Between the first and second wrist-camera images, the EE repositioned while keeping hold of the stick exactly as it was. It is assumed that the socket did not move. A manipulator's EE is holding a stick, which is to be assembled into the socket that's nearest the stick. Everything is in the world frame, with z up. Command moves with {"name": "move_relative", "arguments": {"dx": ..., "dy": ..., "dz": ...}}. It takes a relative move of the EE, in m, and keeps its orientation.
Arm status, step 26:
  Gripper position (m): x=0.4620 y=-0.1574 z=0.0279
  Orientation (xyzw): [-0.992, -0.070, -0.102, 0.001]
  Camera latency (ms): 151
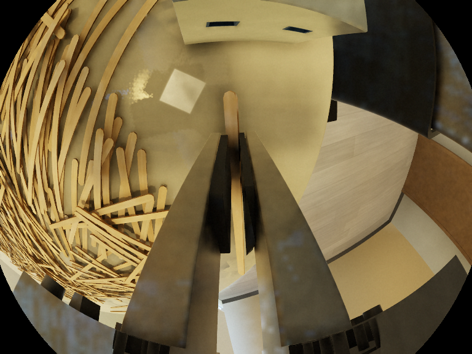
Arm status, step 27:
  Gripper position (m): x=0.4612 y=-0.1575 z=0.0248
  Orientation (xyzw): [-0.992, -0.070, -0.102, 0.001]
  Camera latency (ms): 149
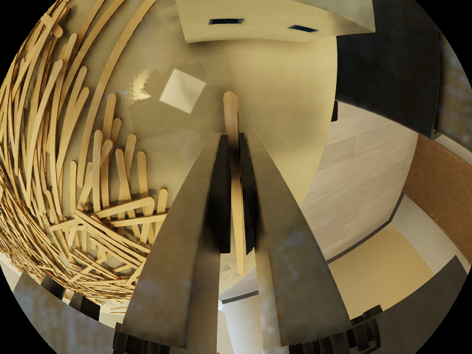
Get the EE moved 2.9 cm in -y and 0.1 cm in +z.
{"name": "move_relative", "arguments": {"dx": 0.0000, "dy": -0.0290, "dz": 0.0010}}
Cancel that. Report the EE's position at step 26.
x=0.4620 y=-0.1574 z=0.0279
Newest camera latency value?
149 ms
